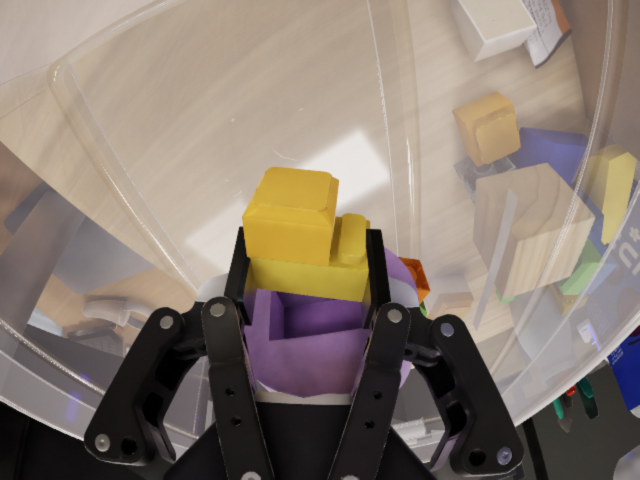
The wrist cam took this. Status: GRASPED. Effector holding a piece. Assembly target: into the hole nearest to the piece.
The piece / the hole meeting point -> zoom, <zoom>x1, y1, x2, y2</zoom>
<zoom>170, 150, 390, 370</zoom>
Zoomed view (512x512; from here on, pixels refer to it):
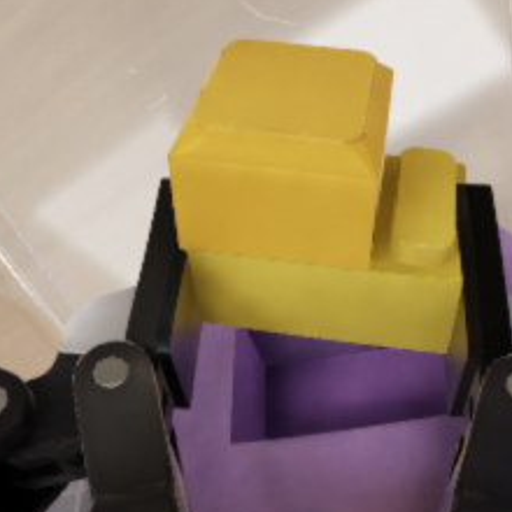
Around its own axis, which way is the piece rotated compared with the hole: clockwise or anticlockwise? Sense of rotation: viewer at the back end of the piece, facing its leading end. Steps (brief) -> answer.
Across its leading end, its midline runs from (210,260) to (450,290)
Matched to the hole, that would run from (207,275) to (449,275)
So it's rolled about 10° clockwise
Final answer: Clockwise
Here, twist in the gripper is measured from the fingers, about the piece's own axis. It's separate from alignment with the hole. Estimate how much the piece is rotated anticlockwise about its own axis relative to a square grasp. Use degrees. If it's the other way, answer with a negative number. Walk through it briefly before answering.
Across its leading end, its midline runs from (210,260) to (450,290)
Square in the fingers, that would run from (207,270) to (450,280)
So it's rolled about 6° clockwise
Final answer: -6
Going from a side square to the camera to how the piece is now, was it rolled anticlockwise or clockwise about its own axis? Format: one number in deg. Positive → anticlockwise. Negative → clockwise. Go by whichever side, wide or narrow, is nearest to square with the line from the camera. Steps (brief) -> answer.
Across its leading end, its midline runs from (210,260) to (450,290)
Square to the camera, that would run from (208,268) to (450,282)
So it's rolled about 5° clockwise
Final answer: -5
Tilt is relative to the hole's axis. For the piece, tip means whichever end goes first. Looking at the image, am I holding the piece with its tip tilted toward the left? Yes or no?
Yes
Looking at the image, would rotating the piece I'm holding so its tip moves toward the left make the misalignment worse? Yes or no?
Yes
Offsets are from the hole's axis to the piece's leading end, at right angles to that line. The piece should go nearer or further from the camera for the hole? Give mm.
Nearer, 6.6 mm.
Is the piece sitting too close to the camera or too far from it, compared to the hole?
Too far
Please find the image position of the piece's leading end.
(329,276)
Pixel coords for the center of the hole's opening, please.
(348,356)
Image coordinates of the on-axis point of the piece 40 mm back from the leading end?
(339,104)
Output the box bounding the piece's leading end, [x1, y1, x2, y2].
[189, 208, 452, 354]
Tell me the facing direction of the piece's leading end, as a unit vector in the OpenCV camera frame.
[-0.06, 0.75, 0.66]
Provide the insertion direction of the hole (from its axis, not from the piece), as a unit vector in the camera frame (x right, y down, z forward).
[0.19, 0.69, 0.70]
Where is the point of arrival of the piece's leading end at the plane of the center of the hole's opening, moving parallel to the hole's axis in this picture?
(347,330)
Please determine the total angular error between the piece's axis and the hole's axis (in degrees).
15°
